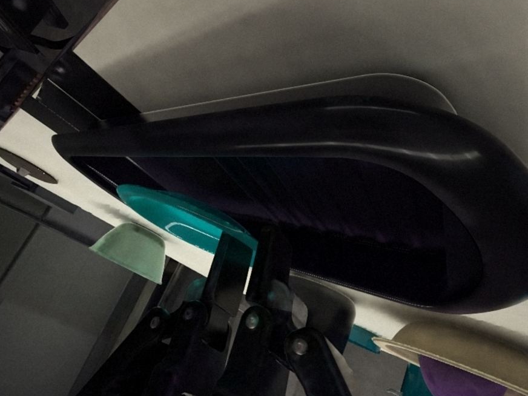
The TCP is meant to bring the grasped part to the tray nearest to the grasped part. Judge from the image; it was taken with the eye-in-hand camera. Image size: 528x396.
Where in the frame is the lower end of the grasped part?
(204, 216)

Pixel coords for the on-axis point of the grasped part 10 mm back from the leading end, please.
(196, 231)

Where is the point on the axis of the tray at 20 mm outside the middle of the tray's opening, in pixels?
(207, 253)

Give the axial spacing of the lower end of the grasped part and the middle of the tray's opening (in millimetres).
1.4 mm

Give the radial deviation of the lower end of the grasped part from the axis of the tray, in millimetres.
10.7 mm
